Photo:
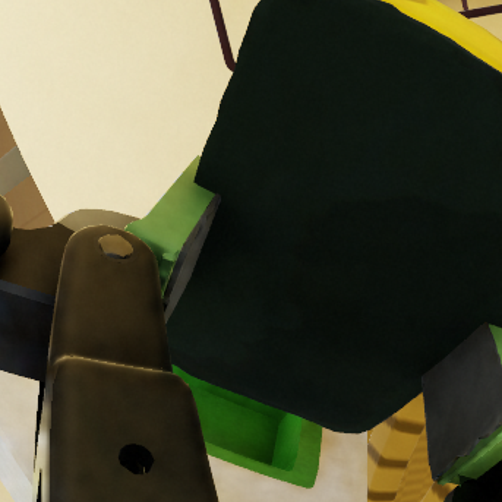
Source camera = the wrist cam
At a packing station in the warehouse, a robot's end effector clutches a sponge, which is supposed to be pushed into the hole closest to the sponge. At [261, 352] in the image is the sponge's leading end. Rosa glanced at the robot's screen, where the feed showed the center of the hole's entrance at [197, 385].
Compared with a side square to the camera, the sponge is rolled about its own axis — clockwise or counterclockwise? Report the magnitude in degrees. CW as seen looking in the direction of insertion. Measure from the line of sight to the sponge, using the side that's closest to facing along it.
Counterclockwise, 17.1°

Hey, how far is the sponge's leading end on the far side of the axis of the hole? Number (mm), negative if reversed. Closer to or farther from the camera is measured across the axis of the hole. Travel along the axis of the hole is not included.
7

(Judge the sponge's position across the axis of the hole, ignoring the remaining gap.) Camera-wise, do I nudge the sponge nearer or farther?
nearer

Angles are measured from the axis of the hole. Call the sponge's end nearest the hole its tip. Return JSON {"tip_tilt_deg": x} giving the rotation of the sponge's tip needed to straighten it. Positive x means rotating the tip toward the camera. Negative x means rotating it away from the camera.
{"tip_tilt_deg": 11.7}

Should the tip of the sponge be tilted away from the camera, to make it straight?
No

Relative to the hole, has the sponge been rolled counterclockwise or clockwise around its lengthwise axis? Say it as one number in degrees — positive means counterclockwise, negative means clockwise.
0.5

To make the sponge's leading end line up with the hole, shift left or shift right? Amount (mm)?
Left, 13 mm

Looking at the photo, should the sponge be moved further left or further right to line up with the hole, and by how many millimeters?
Further left, 13 mm
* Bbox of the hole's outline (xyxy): [66, 302, 306, 473]
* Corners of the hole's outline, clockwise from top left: [117, 302], [306, 386], [295, 473], [66, 376]
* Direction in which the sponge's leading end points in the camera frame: [-0.40, 0.70, 0.58]
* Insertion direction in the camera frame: [-0.42, 0.81, 0.41]
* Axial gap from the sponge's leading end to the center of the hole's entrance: 22 mm
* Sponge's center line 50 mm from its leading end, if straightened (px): [337, 226]
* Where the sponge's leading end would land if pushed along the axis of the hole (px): [237, 391]
